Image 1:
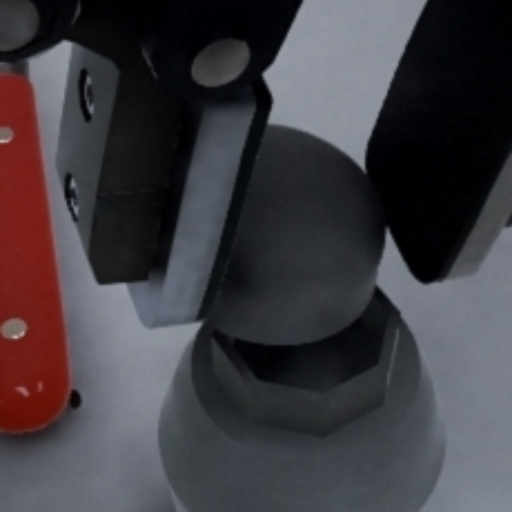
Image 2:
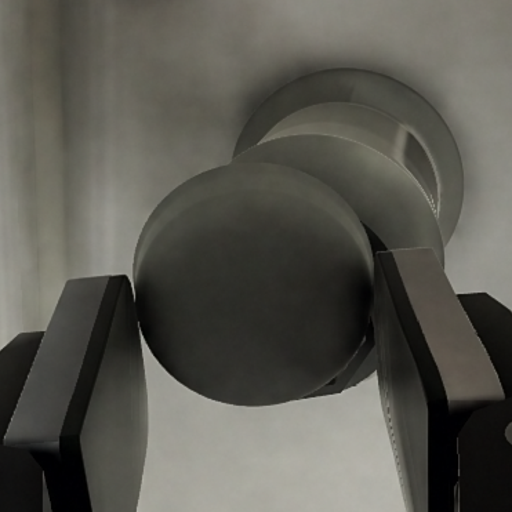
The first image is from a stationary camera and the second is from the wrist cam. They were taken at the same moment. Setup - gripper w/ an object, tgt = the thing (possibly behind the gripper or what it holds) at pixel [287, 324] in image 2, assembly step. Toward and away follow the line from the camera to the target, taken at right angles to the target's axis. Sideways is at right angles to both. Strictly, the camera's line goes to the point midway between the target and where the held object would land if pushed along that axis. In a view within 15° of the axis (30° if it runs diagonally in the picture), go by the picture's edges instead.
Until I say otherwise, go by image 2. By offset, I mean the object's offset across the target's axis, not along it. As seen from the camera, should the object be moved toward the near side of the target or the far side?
far
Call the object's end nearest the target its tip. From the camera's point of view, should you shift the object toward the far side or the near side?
The far side
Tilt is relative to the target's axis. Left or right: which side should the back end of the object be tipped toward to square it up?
Left
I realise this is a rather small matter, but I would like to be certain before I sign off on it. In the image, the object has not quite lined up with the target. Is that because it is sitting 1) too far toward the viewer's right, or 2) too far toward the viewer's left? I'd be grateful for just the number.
2
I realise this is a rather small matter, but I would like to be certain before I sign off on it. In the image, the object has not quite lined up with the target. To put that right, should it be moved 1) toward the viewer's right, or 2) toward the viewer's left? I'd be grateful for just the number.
1
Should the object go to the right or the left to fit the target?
It should go to the right.
